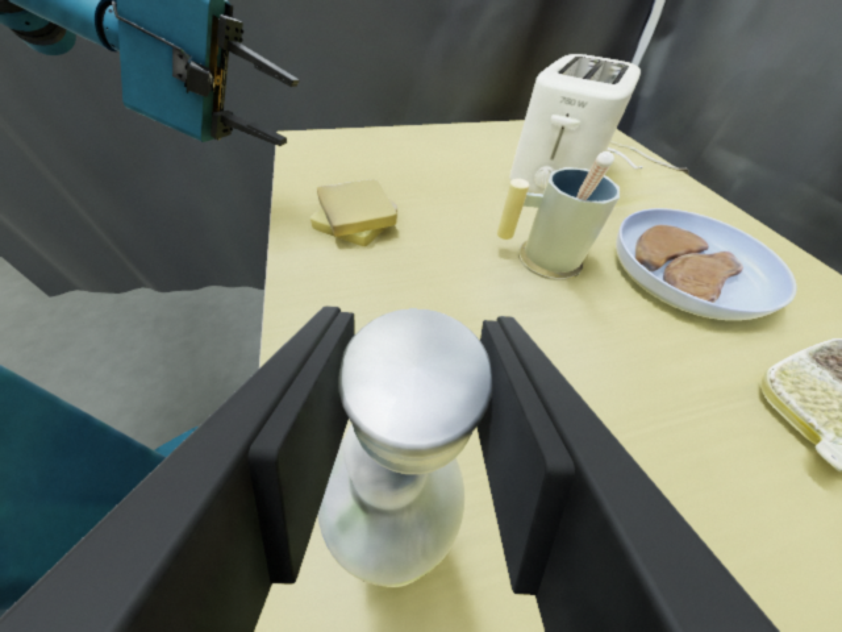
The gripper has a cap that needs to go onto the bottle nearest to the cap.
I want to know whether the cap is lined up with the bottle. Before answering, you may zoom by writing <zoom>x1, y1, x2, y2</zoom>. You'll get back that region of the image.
<zoom>320, 340, 560, 580</zoom>
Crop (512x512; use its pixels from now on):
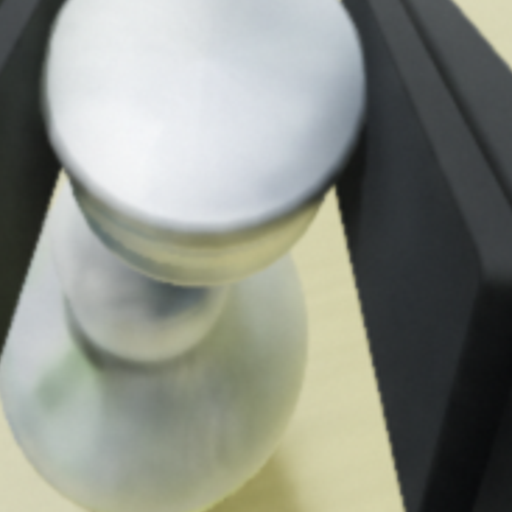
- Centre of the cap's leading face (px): [199, 147]
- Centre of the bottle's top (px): [145, 224]
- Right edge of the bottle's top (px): [240, 220]
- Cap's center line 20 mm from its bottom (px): [205, 70]
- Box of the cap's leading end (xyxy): [69, 34, 327, 288]
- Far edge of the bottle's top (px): [146, 135]
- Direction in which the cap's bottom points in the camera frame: [-0.04, 0.58, 0.82]
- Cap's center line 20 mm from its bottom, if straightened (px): [206, 54]
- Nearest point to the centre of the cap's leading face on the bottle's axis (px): [138, 142]
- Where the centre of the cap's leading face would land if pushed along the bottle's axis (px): [194, 229]
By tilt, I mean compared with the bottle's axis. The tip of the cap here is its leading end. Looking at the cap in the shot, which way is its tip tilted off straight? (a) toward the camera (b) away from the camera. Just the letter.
b
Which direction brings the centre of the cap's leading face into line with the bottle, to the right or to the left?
Left
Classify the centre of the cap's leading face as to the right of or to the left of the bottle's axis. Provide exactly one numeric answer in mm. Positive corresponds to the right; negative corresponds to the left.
6.9
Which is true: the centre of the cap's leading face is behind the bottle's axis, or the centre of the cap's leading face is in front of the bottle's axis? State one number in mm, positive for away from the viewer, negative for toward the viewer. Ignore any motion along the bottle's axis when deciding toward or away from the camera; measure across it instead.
-0.9
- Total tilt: 4.6 degrees
